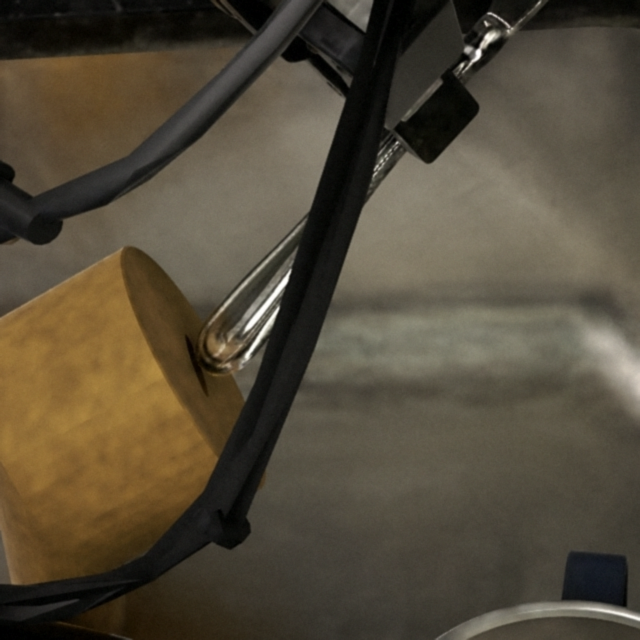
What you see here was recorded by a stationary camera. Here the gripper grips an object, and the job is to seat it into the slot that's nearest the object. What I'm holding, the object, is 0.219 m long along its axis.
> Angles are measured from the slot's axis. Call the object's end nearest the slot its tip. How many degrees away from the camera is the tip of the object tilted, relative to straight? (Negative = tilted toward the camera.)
-6°
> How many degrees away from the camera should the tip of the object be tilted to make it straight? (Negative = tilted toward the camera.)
6°
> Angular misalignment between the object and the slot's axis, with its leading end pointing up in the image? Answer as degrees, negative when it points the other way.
-20
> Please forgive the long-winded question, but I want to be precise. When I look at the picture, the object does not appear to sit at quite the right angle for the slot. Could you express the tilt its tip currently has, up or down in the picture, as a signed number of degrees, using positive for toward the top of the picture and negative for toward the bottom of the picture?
-20°
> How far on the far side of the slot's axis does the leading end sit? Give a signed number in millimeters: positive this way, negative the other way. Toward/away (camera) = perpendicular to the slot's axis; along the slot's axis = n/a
-3.1
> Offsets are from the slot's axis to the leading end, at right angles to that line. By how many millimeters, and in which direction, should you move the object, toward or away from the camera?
3.1 mm away from the camera
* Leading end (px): (202, 368)
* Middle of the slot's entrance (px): (196, 365)
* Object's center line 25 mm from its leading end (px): (263, 297)
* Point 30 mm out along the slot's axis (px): (292, 311)
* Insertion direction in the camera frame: [-0.86, 0.48, 0.15]
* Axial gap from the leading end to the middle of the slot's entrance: 1.7 mm
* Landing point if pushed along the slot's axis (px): (197, 371)
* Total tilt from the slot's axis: 21 deg
